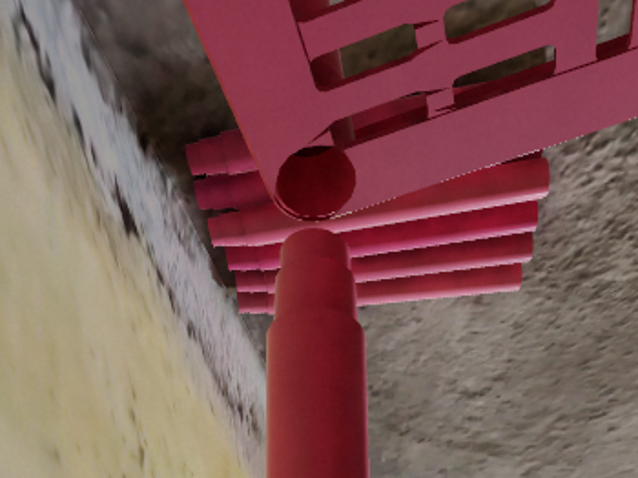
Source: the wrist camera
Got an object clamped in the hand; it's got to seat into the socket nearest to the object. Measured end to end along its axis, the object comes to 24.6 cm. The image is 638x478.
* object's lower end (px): (315, 254)
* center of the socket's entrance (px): (316, 182)
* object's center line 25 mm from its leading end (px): (316, 340)
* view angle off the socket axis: 42°
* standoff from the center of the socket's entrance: 23 mm

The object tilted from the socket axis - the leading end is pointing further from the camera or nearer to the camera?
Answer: nearer

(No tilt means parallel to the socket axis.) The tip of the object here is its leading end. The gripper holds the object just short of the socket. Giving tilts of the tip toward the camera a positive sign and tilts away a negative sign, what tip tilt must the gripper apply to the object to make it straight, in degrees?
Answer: -4°

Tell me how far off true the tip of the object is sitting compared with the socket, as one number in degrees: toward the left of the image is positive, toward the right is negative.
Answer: -7°

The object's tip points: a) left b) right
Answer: b
